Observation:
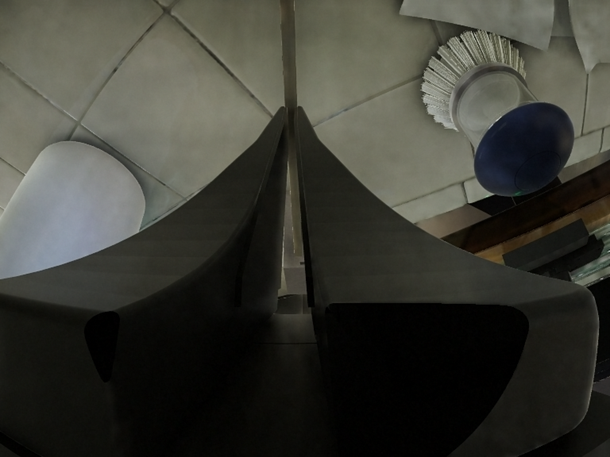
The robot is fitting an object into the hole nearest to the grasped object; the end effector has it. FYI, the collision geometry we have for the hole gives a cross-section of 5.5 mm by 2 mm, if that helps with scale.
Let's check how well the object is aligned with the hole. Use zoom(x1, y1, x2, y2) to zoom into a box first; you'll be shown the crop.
zoom(250, 190, 350, 290)
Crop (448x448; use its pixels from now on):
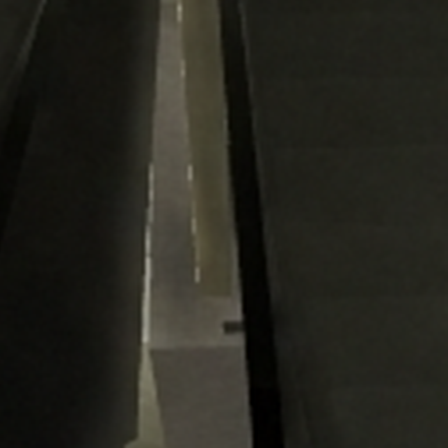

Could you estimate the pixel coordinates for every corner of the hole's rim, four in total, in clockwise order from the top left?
(222, 321), (259, 320), (259, 332), (222, 333)

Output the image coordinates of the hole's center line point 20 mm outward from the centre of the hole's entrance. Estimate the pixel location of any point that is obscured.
(239, 261)

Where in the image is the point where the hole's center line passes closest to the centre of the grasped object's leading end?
(240, 305)

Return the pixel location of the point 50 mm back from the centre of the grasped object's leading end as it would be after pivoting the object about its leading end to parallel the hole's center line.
(202, 87)

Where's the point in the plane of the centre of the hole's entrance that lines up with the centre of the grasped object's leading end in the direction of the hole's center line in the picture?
(216, 315)

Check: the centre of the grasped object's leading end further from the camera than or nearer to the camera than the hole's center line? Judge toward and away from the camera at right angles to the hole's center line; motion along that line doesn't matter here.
Further

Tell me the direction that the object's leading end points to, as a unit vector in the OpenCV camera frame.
[0.01, 0.62, 0.78]

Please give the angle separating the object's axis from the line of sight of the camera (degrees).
33 degrees

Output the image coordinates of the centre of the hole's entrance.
(241, 327)

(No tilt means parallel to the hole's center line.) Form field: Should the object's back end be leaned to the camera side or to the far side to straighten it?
The back end should be leaned 5° to the camera side.

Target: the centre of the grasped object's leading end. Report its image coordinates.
(215, 293)

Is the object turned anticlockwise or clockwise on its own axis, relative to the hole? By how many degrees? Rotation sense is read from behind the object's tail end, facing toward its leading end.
Hard to tell from this view: somewhere between 13 degrees clockwise and 16 degrees anticlockwise. I'd look again from closer, or from another side.
